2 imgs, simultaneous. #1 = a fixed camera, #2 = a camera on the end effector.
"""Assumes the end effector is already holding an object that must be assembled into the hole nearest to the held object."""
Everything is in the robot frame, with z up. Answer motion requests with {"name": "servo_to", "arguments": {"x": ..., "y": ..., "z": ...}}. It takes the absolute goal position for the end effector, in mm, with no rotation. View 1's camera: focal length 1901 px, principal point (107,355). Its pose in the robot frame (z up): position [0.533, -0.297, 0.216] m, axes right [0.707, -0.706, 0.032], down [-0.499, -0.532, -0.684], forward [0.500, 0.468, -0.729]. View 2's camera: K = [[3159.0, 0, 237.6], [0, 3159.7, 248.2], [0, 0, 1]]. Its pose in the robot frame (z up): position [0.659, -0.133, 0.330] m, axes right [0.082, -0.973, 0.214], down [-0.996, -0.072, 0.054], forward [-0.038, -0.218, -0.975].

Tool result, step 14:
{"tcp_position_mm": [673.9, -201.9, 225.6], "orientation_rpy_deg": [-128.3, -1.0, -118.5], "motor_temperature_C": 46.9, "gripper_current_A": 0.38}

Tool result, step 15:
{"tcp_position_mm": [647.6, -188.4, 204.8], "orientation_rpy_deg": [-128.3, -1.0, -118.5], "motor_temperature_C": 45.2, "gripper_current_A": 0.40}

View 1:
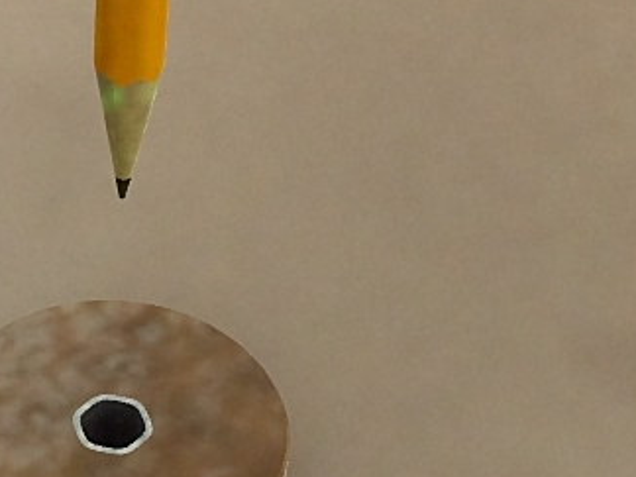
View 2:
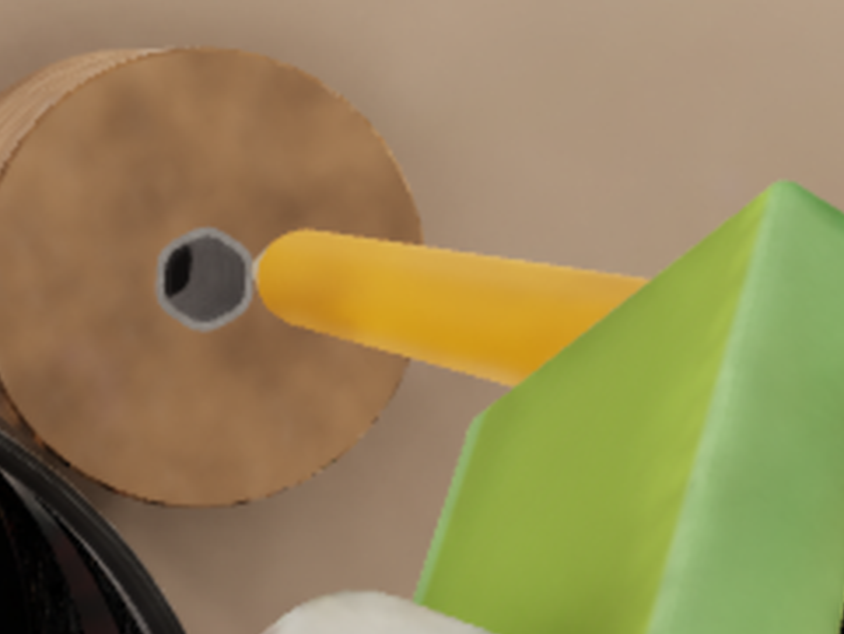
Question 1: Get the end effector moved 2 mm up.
{"name": "servo_to", "arguments": {"x": 647.6, "y": -188.4, "z": 206.8}}
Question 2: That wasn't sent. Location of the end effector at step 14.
[673.9, -201.9, 225.6]
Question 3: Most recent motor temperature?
45.2 C
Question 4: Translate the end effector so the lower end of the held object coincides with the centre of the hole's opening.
{"name": "servo_to", "arguments": {"x": 644.7, "y": -191.4, "z": 171.7}}
